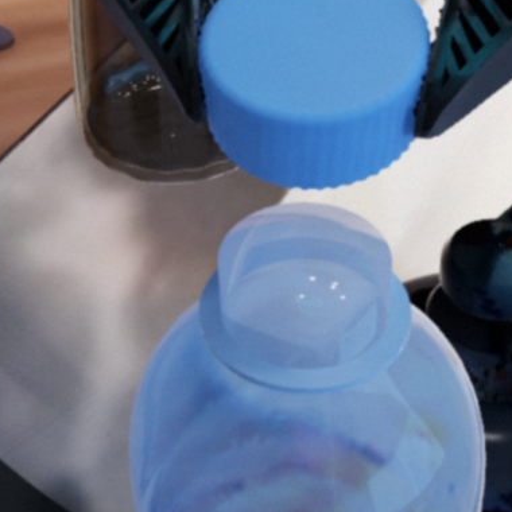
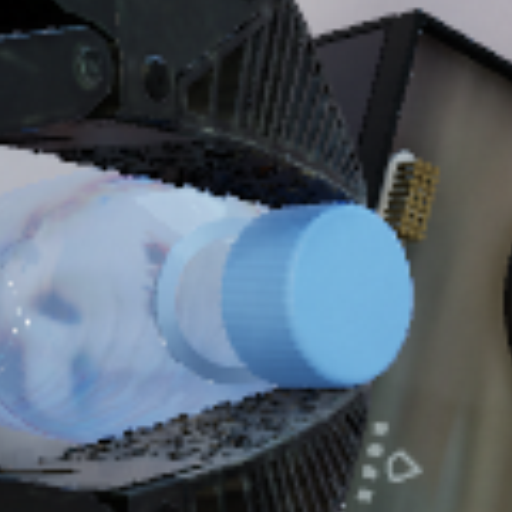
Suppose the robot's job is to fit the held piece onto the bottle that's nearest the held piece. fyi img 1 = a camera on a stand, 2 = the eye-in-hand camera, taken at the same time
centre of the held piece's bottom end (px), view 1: (314, 102)
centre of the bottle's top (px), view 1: (304, 257)
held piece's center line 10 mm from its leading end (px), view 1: (312, 53)
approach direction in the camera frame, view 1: [0.09, 0.76, 0.64]
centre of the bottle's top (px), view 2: (269, 299)
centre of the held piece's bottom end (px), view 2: (291, 297)
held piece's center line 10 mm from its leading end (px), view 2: (337, 295)
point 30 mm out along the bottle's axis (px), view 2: (366, 295)
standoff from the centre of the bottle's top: 21.6 mm
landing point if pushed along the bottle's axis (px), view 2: (224, 300)
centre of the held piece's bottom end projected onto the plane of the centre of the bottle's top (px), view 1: (313, 218)

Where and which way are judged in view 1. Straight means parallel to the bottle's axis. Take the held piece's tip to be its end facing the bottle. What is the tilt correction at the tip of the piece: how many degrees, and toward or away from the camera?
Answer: 15° toward the camera

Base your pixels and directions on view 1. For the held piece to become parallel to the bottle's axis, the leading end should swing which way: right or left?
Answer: left

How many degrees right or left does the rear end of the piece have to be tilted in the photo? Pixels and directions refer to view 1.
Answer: 2° right.

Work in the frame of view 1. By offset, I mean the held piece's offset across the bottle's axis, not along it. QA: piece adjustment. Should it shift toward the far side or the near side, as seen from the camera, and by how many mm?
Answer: Near side, 8.7 mm

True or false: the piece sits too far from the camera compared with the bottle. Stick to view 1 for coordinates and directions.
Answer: True
